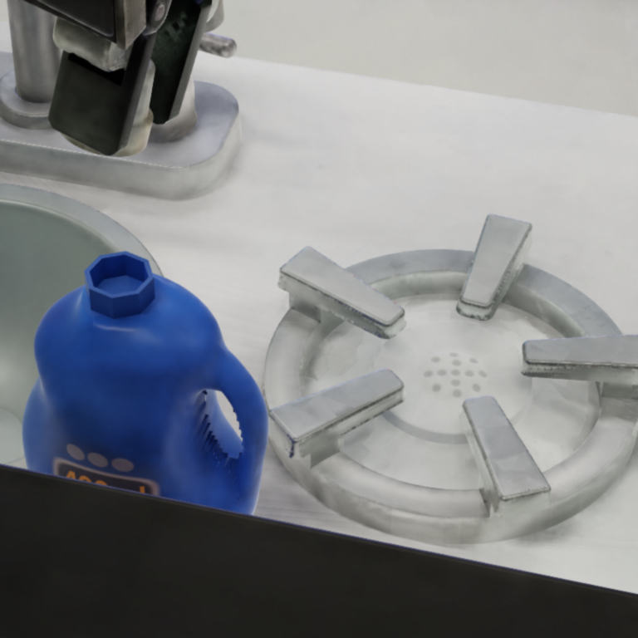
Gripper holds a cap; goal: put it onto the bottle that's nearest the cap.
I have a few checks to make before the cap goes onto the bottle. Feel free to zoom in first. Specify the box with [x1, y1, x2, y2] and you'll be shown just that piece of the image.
[10, 100, 300, 390]
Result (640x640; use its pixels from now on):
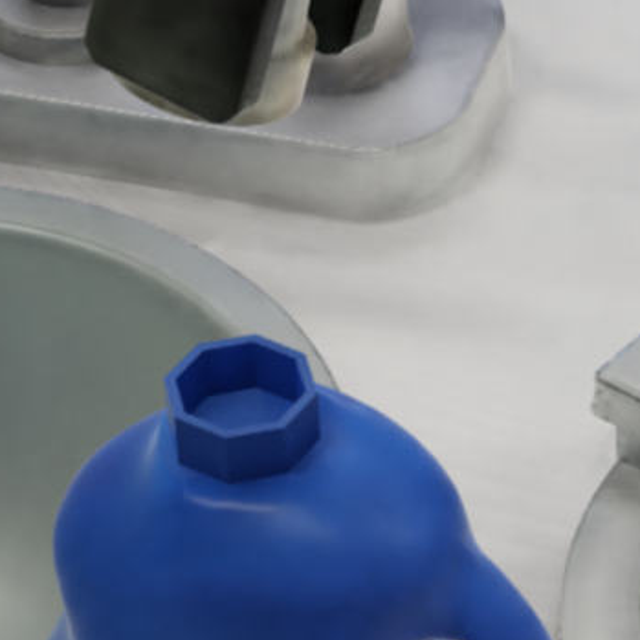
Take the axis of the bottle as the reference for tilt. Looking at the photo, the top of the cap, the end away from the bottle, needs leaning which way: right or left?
left
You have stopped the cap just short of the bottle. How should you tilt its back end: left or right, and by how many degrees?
Left, 17.5°
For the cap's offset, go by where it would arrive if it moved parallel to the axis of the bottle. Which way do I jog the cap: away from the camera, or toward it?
toward
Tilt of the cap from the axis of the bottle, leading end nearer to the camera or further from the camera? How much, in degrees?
9.8° nearer
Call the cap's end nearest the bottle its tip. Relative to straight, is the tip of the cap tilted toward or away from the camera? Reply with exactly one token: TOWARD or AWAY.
TOWARD
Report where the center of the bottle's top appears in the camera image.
(240, 384)
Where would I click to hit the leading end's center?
(202, 77)
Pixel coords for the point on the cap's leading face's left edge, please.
(102, 58)
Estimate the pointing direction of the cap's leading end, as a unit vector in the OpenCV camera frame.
[-0.28, 0.82, 0.50]
